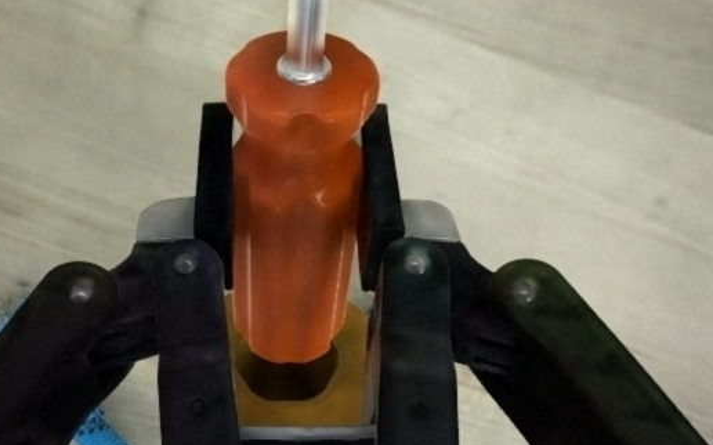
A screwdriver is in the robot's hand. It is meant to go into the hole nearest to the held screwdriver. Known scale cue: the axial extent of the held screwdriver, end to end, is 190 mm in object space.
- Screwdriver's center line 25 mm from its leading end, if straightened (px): (292, 258)
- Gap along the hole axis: 19 mm
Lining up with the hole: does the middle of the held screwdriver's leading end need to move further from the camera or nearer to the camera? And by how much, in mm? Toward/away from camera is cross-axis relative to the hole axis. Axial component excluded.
3 mm further
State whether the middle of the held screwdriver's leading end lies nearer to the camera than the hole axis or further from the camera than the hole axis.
Nearer
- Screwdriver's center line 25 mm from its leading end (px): (291, 265)
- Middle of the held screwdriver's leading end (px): (288, 323)
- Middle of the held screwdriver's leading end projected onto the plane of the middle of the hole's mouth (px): (285, 365)
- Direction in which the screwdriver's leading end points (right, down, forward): [-0.02, 0.72, 0.70]
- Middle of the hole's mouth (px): (286, 356)
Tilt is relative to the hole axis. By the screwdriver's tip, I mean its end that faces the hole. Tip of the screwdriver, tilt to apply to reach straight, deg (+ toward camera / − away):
6°
